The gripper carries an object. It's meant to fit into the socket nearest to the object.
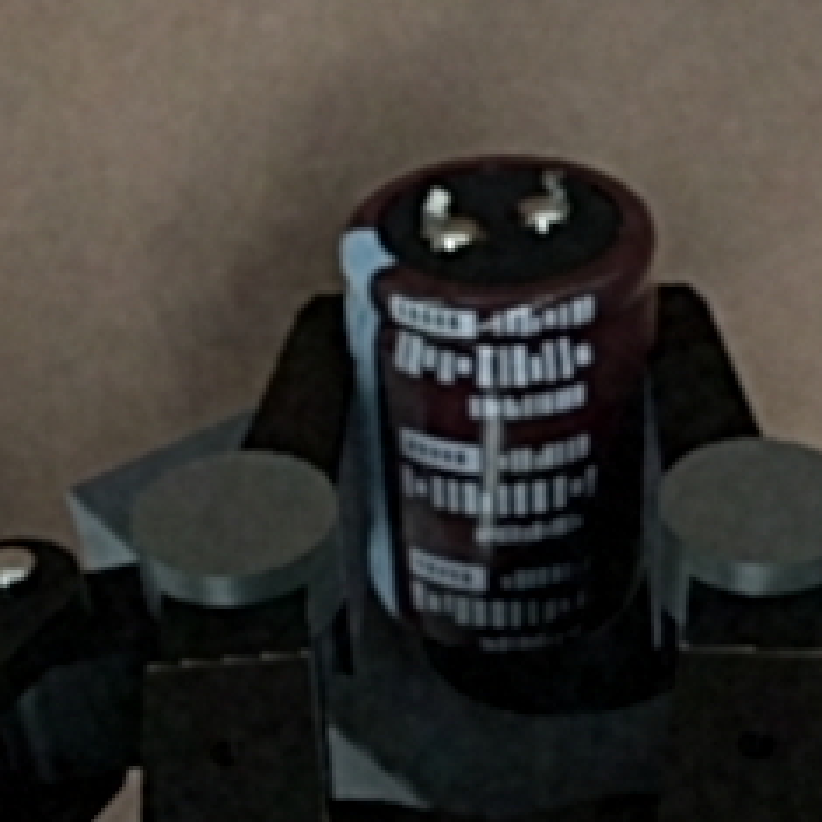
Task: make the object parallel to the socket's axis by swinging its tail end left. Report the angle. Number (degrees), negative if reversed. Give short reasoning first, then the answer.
Leading end at (508, 564)
50 mm back along its center line: (497, 186)
If it were straight, that would be at (442, 166)
The difference has a component of 51.6 px right
At about 9.9 px/mm, that's 51.6 / 9.9 = 5.2 mm
Its tail end leans asin(5.2 / 50) = 6° that way, so its leading end points left
Final answer: 6
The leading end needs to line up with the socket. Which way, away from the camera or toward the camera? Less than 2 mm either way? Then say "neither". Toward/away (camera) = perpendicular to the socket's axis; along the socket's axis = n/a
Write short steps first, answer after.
Leading end at (508, 564), socket at (580, 612)
Gap along the axis ≈ 4.8 mm
Pushed straight in, it lands at (514, 596)
Its miss has a component of 26.0 px away from the camera
Scale that way ≈ 5.0 px/mm
Offset = 26.0 / 5.0 = 5.2 mm
Final answer: Toward
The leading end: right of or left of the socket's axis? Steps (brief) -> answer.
Leading end at (508, 564), socket at (580, 612)
Gap along the axis ≈ 4.8 mm
Pushed straight in, it lands at (514, 596)
Its miss has a component of 62.5 px left
Scale that way ≈ 8.63 px/mm
Offset = 62.5 / 8.63 = 7.2 mm
Final answer: Left
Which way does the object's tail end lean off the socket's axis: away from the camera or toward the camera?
Toward
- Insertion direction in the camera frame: [0.16, 0.95, 0.27]
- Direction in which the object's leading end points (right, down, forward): [0.05, 0.92, 0.40]
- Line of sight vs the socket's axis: 53 degrees
